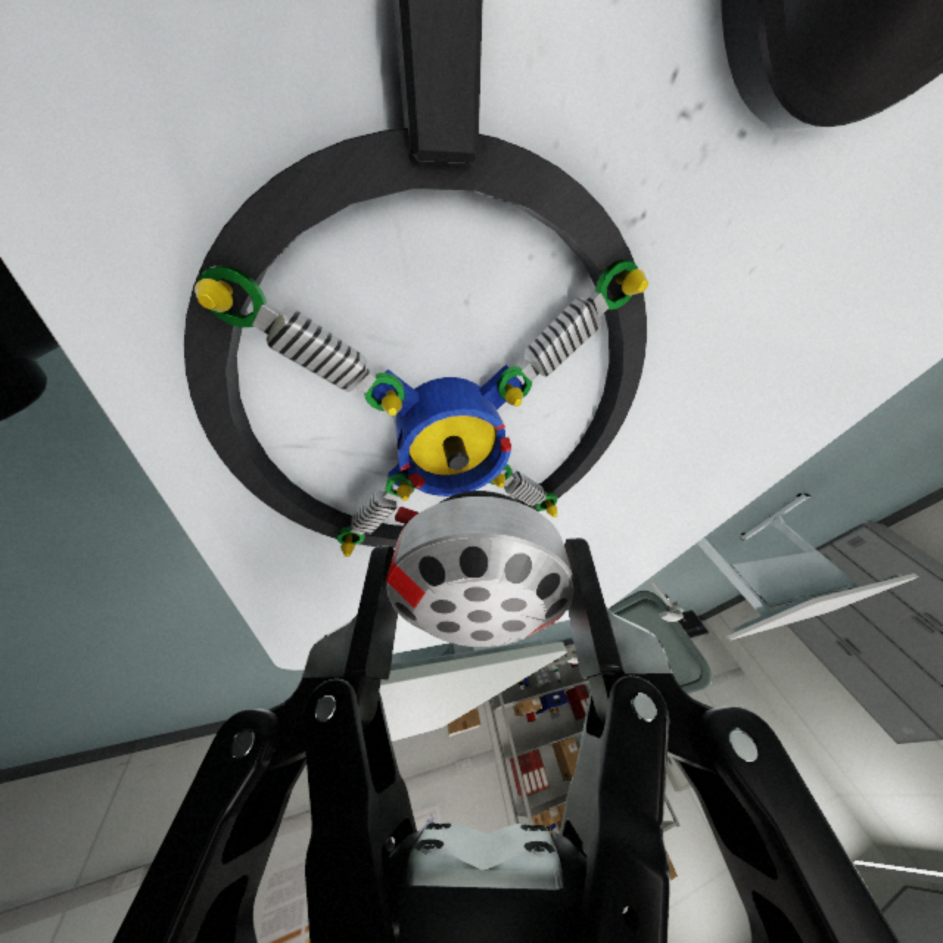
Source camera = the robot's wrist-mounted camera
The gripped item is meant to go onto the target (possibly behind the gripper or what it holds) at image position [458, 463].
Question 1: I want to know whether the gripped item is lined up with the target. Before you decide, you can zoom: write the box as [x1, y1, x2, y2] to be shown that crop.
[380, 410, 600, 630]
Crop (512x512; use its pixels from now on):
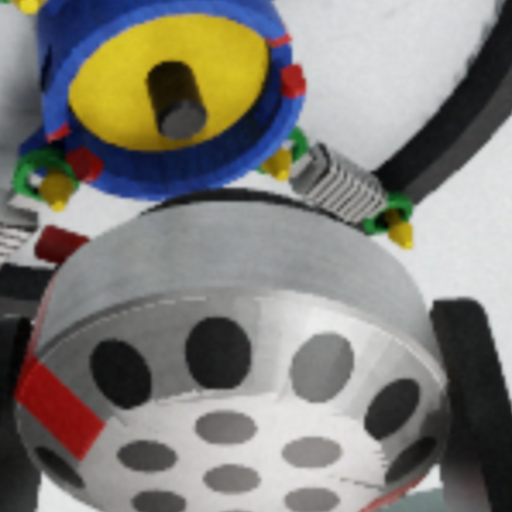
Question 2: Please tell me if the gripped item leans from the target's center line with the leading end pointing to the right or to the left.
Right
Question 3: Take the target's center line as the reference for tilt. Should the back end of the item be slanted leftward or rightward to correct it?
It should be slanted rightward.
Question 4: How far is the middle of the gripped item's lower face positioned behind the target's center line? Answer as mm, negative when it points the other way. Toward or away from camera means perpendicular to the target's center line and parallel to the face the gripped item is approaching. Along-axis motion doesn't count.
-0.1
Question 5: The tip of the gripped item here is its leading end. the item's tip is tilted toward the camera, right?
no
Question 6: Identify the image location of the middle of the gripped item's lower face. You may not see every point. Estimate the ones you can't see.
(231, 286)
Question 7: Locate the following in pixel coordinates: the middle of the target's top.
(183, 124)
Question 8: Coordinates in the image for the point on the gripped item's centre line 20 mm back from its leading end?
(231, 383)
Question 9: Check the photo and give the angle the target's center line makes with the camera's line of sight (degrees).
44°
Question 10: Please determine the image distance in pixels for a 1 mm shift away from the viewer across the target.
3.2
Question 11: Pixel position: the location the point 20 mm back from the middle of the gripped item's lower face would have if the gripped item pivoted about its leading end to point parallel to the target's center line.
(263, 391)
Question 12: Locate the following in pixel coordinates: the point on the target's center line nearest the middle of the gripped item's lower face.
(232, 287)
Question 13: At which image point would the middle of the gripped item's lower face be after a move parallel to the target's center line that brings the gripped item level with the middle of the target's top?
(182, 123)
